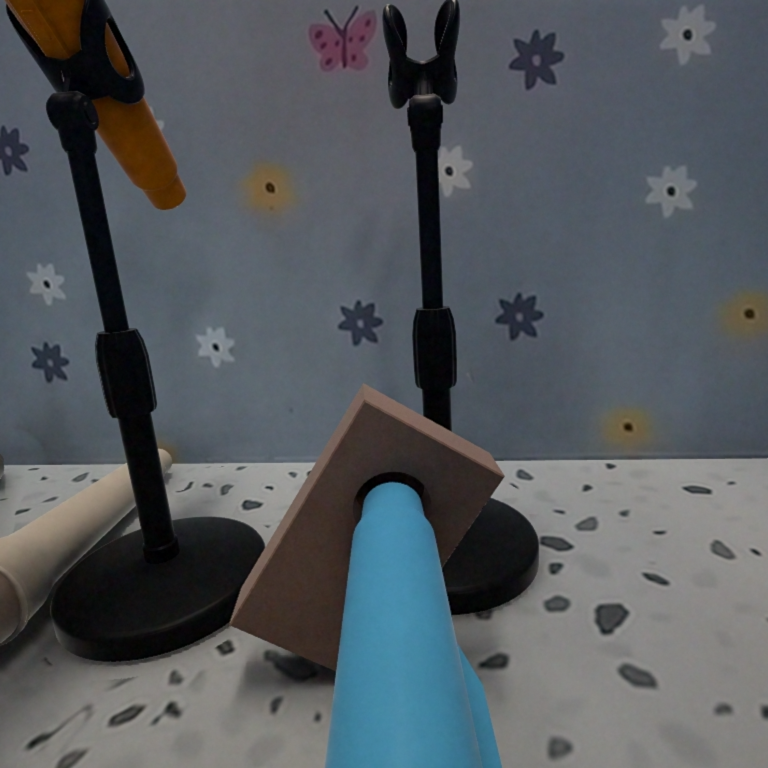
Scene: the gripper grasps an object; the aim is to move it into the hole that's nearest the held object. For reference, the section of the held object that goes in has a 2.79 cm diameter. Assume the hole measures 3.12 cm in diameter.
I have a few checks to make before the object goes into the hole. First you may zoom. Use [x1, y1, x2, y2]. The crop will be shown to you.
[210, 370, 570, 730]
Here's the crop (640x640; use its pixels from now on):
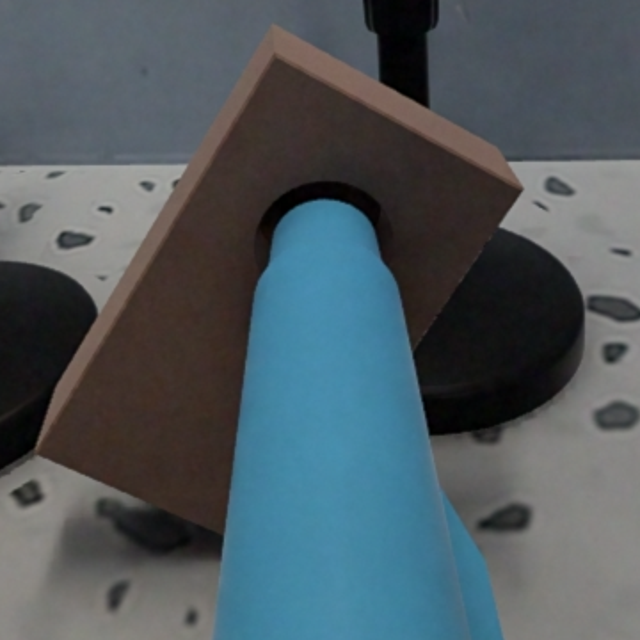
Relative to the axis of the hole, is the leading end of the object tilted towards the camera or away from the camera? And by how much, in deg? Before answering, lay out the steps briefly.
Leading end at (324, 241)
50 mm back along its center line: (331, 410)
If it were straight, that would be at (346, 387)
The difference has a component of 21.6 px away from the camera
At about 5.12 px/mm, that's 21.6 / 5.12 = 4.2 mm
Its tail end leans asin(4.2 / 50) = 5° that way, so its leading end points towards the camera
Answer: 5 degrees towards
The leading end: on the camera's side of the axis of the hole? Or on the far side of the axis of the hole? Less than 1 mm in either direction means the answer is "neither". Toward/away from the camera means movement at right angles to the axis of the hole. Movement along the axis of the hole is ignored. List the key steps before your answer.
Leading end at (324, 241), hole at (324, 245)
Gap along the axis ≈ 1.2 mm
Pushed straight in, it lands at (323, 238)
Its miss has a component of 7.1 px towards the camera
Scale that way ≈ 4.06 px/mm
Offset = 7.1 / 4.06 = 1.7 mm
Answer: camera's side
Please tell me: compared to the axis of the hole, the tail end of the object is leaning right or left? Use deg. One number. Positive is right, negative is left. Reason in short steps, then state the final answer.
Leading end at (324, 241)
50 mm back along its center line: (331, 410)
If it were straight, that would be at (346, 387)
The difference has a component of 18.6 px left
At about 5.97 px/mm, that's 18.6 / 5.97 = 3.1 mm
Its tail end leans asin(3.1 / 50) = 4° that way, so its leading end points right
Answer: -4
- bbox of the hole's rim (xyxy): [254, 180, 393, 308]
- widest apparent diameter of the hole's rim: 141 px
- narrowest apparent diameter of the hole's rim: 126 px
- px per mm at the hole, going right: 4.5
